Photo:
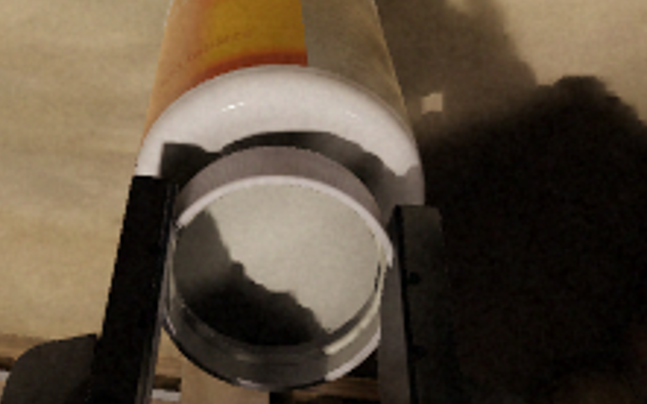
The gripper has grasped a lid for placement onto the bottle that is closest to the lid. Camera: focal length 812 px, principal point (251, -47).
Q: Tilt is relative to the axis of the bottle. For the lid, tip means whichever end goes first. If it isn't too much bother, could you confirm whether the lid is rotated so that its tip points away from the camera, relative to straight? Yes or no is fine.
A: Yes
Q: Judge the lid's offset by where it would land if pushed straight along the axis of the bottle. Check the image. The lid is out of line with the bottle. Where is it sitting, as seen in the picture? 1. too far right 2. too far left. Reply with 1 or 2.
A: 2
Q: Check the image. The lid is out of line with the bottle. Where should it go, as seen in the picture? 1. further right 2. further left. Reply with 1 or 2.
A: 1
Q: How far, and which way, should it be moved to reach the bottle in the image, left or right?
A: 1.1 mm right
